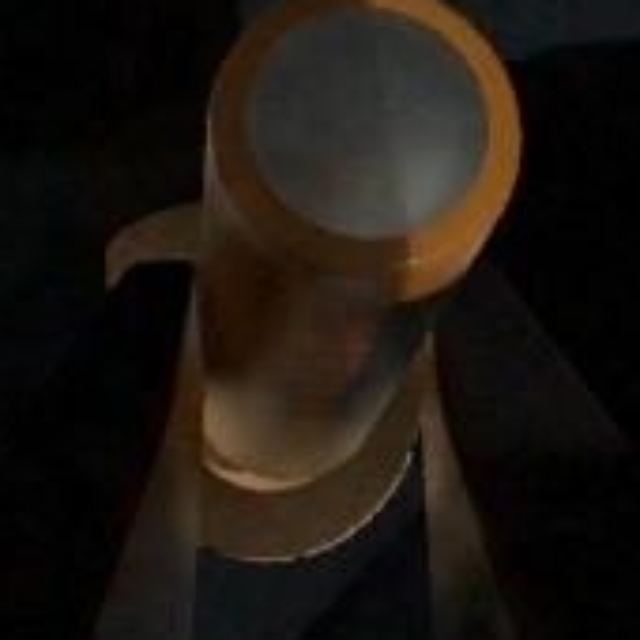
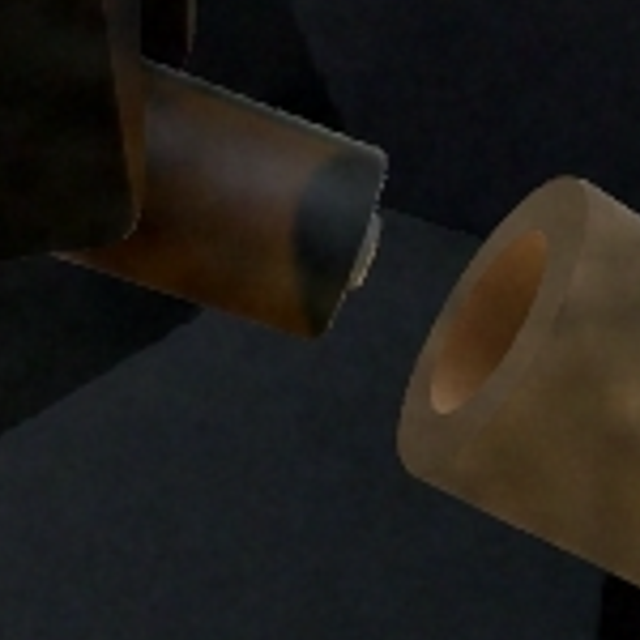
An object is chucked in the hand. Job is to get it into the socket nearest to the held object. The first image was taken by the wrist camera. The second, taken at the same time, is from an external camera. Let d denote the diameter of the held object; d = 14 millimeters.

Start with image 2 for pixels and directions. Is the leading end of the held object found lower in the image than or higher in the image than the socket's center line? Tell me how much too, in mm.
lower, 0.1 mm
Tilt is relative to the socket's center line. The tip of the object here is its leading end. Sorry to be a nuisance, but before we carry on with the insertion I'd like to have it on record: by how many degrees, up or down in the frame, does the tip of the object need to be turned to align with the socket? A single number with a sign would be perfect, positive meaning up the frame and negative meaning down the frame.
-10°
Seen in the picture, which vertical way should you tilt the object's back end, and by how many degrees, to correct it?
Up, 10°
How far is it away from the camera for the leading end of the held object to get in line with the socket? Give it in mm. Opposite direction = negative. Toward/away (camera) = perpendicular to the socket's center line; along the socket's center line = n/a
-0.3
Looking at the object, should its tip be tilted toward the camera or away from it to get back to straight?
away
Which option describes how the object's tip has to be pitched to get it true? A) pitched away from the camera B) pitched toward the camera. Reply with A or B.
A
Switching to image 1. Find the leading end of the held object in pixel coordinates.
(285, 380)
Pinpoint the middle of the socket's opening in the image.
(271, 385)
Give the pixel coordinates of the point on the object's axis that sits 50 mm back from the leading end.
(367, 119)
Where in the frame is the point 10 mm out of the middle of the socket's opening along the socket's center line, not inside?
(283, 383)
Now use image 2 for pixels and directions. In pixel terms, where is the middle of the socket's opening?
(487, 320)
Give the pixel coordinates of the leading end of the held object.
(370, 254)
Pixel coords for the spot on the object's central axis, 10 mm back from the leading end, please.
(227, 203)
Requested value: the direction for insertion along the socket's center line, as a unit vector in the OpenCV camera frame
[0.79, 0.47, 0.39]
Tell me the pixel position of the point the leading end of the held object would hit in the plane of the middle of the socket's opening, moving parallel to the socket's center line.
(485, 320)
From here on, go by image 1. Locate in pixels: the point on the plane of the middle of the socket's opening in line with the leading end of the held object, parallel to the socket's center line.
(273, 382)
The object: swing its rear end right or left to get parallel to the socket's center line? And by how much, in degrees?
right, 2°
